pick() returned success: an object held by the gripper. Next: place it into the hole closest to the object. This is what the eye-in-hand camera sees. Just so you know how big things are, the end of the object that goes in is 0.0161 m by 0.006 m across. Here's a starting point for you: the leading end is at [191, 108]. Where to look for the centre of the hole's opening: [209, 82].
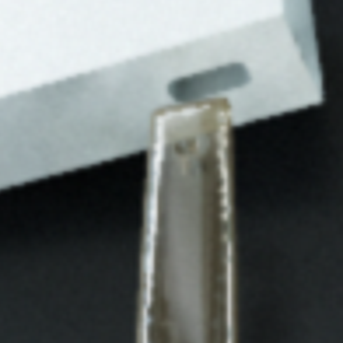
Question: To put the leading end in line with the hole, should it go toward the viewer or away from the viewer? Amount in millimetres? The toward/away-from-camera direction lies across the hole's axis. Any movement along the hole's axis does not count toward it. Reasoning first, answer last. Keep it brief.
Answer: Leading end at [191, 108], hole at [209, 82]
Gap along the axis ≈ 4.7 mm
Pushed straight in, it lands at [191, 90]
Its miss has a component of 7.4 px away from the viewer
Scale that way ≈ 3.44 px/mm
Offset = 7.4 / 3.44 = 2.2 mm
Final answer: 2.2 mm toward

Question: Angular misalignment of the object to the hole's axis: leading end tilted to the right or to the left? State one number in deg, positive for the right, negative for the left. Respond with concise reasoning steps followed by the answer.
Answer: Leading end at [191, 108]
50 mm back along its center line: [189, 321]
If it were straight, that would be at [194, 341]
The difference has a component of 4.1 px to the left
At about 6.3 px/mm, that's 4.1 / 6.3 = 0.7 mm
Its rear end leans asin(0.7 / 50) = 1° that way, so its leading end points to the right
Final answer: 1

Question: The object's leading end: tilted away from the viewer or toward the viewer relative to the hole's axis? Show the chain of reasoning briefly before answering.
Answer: Leading end at [191, 108]
50 mm back along its center line: [189, 321]
If it were straight, that would be at [194, 341]
The difference has a component of 17.7 px toward the viewer
At about 3.23 px/mm, that's 17.7 / 3.23 = 5.5 mm
Its rear end leans asin(5.5 / 50) = 6° that way, so its leading end points away from the viewer
Final answer: away

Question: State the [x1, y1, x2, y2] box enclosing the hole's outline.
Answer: [167, 63, 251, 101]

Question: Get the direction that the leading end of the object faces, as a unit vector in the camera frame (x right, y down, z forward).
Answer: [-0.02, -0.62, 0.78]

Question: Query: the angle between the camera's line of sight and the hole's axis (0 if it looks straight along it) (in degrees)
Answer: 47

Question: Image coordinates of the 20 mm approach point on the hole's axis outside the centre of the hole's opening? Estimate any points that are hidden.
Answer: [211, 162]
